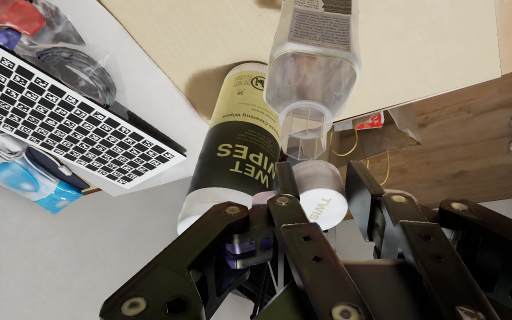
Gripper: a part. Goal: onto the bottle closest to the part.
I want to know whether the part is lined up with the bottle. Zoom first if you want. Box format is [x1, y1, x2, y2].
[220, 90, 390, 260]
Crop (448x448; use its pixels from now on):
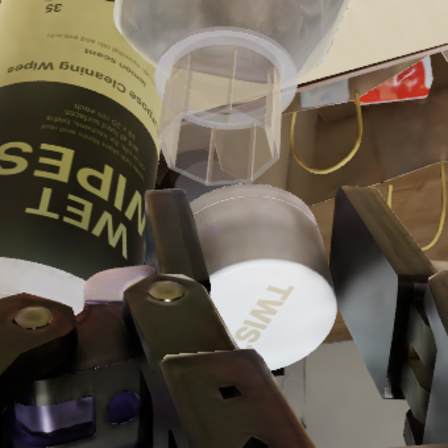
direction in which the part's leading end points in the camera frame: [-0.04, -0.57, 0.82]
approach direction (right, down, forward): [0.16, -0.77, 0.61]
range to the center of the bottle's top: 20.0 cm
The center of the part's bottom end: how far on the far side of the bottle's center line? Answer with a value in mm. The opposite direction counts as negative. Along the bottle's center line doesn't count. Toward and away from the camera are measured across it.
3.3
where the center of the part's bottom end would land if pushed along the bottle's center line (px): (246, 160)
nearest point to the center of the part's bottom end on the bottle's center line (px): (209, 234)
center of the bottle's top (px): (218, 148)
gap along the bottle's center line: 23.1 mm
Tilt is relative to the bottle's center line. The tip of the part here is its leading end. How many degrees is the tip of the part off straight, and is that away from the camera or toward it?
17°, away from the camera
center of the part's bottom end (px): (239, 246)
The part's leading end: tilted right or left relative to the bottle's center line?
left
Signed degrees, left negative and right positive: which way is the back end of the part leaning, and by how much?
+12°
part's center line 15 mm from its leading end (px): (252, 295)
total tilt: 20 degrees
